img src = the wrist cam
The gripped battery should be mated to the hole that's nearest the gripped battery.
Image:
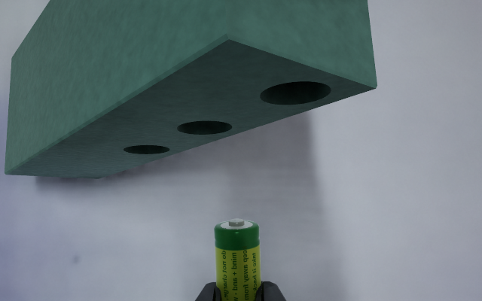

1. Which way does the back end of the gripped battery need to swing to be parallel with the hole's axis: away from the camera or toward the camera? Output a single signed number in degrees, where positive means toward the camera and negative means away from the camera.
15
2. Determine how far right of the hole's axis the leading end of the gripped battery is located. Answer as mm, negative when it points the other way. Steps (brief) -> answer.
Leading end at (236, 220), hole at (204, 128)
Gap along the axis ≈ 21.8 mm
Pushed straight in, it lands at (232, 126)
Its miss has a component of 27.6 px right
Scale that way ≈ 4.24 px/mm
Offset = 27.6 / 4.24 = 6.5 mm
Answer: 6.5
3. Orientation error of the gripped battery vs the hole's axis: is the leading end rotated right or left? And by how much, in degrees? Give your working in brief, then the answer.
Leading end at (236, 220)
10 mm back along its center line: (237, 263)
If it were straight, that would be at (238, 265)
The difference has a component of 0.0 px right
At about 4.46 px/mm, that's 0.0 / 4.46 = 0.0 mm
Its back end leans asin(0.0 / 10) = 0° that way
Answer: 0°
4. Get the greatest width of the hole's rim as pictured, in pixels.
55
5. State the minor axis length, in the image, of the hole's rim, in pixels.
14
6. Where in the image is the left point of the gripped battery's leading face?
(213, 221)
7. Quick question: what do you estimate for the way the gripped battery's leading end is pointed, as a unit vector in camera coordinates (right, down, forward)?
[-0.03, -1.00, -0.07]
